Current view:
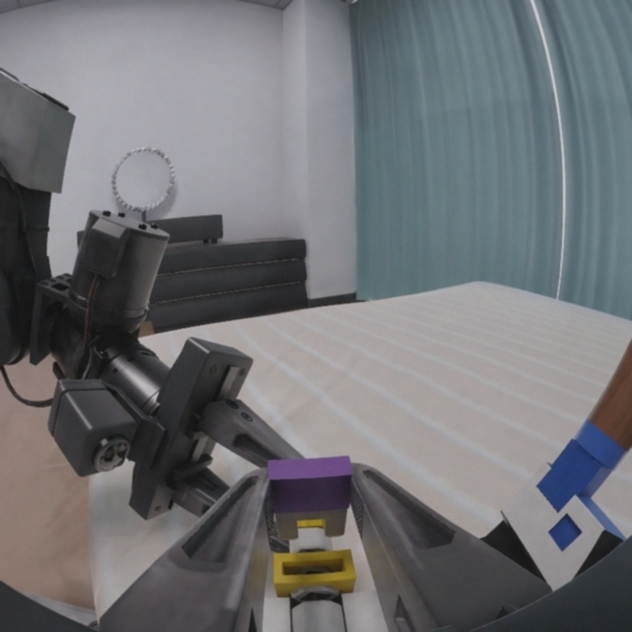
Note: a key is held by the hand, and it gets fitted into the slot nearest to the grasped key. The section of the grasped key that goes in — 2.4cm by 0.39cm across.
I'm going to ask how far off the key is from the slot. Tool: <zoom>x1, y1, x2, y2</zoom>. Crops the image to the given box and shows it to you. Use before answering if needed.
<zoom>210, 430, 410, 630</zoom>
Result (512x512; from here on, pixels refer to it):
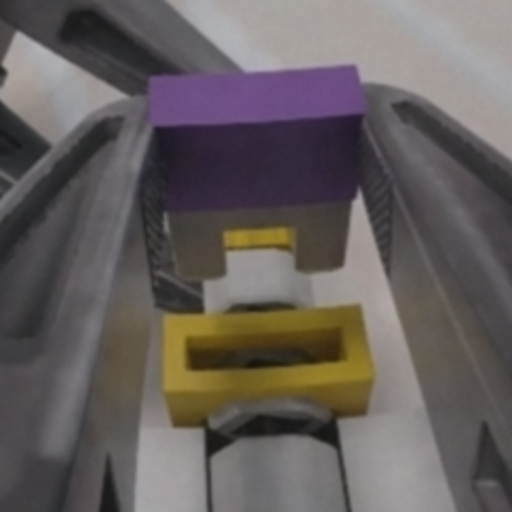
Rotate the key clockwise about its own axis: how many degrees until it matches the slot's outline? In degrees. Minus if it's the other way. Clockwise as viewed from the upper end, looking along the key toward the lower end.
+0.6
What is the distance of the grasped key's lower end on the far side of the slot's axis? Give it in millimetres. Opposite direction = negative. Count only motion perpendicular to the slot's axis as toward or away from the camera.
+6
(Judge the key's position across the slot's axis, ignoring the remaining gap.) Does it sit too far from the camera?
Yes.
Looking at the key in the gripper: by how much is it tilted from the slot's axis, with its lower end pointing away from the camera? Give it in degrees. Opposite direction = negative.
+3.6
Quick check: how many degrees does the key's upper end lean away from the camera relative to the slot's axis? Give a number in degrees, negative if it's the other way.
-3.6
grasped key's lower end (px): [260, 272]
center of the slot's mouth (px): [265, 350]
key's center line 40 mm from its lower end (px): [256, 109]
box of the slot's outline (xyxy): [185, 327, 348, 370]
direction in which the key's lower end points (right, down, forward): [0.00, 0.94, 0.35]
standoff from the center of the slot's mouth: 15 mm
